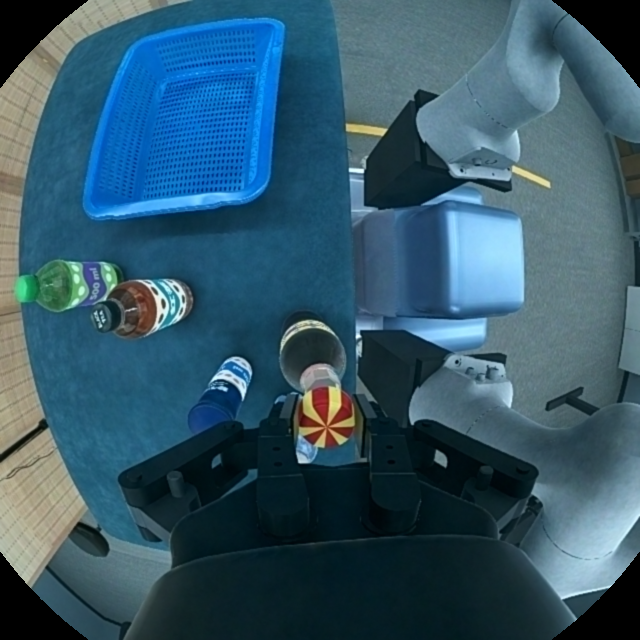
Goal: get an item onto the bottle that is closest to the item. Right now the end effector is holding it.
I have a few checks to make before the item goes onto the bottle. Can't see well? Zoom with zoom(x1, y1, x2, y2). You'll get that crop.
zoom(270, 350, 370, 450)
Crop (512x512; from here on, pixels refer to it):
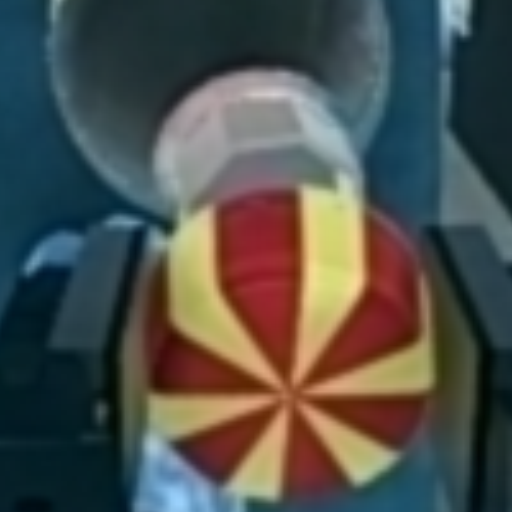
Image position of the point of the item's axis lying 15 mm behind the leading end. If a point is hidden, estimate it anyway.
[290, 380]
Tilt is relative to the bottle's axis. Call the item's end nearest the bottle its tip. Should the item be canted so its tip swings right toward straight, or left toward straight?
Left
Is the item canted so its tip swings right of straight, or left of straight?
Right
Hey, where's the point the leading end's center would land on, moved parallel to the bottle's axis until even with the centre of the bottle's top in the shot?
[256, 209]
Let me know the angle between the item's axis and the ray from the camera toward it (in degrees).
30°
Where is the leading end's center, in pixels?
[286, 309]
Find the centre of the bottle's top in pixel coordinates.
[275, 222]
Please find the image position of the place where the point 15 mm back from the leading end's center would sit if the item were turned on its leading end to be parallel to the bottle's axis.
[306, 375]
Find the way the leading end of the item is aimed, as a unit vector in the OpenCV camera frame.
[-0.01, -0.19, 0.98]
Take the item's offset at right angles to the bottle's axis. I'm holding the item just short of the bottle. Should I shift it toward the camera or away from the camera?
I should shift it away from the camera.
